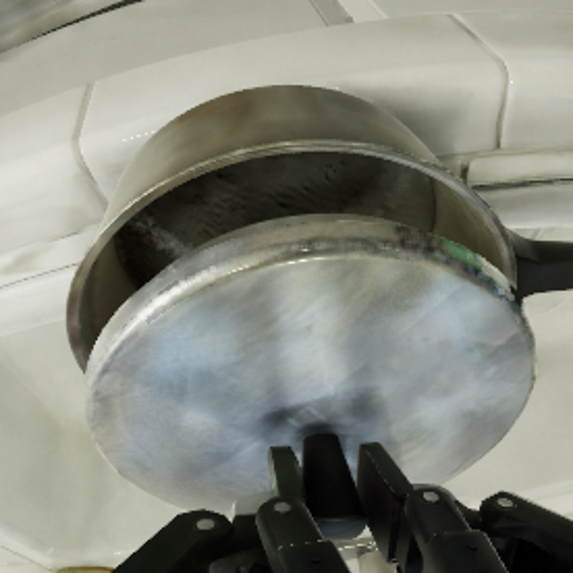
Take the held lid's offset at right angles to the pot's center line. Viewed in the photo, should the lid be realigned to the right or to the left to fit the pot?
Left

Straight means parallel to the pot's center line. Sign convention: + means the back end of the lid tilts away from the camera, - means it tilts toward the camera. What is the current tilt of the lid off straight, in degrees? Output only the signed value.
-5

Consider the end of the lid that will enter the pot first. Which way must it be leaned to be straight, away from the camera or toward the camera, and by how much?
Toward the camera, 5°

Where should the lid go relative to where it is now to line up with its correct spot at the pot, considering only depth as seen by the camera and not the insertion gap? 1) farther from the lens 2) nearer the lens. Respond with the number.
2
